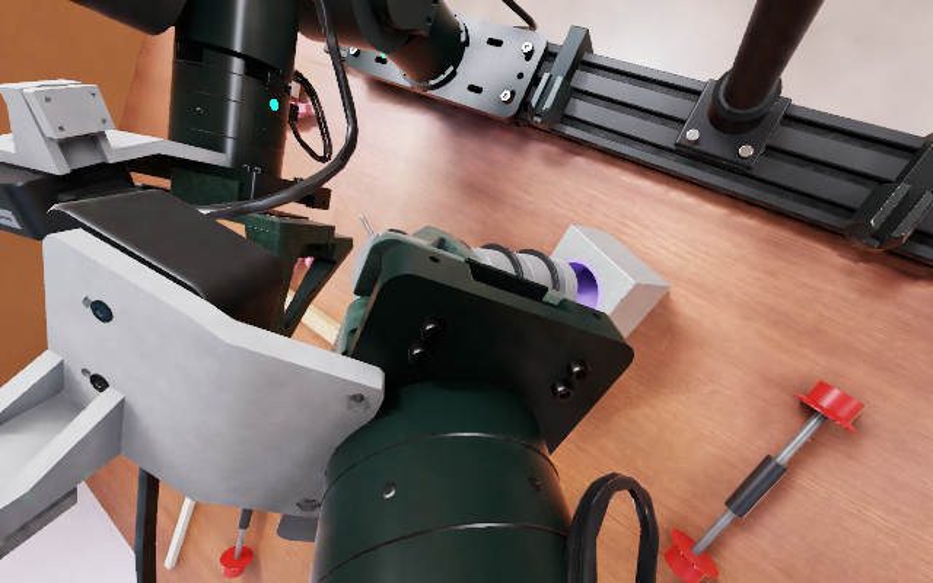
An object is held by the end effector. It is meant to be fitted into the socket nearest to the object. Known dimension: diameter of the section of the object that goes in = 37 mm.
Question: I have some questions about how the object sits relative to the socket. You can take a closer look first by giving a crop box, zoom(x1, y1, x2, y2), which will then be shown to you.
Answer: zoom(530, 210, 680, 360)
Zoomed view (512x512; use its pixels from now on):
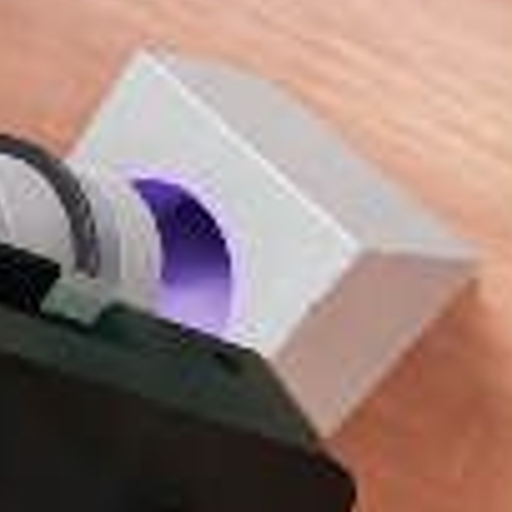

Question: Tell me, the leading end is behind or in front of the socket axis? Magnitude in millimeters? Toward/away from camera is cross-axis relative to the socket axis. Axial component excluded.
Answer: behind, 1 mm

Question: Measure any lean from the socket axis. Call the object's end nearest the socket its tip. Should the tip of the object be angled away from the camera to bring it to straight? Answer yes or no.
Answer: no

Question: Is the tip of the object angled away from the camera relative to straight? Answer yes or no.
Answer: yes

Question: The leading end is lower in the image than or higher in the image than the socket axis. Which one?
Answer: higher
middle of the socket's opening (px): (138,287)
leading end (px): (73,262)
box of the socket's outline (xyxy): [54, 178, 233, 396]
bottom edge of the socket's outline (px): (131,395)
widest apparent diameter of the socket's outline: 218 px
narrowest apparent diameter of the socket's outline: 177 px
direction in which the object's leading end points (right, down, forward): [0.71, 0.01, 0.70]
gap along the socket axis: 18 mm
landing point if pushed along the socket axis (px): (135,266)
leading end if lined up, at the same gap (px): (76,283)
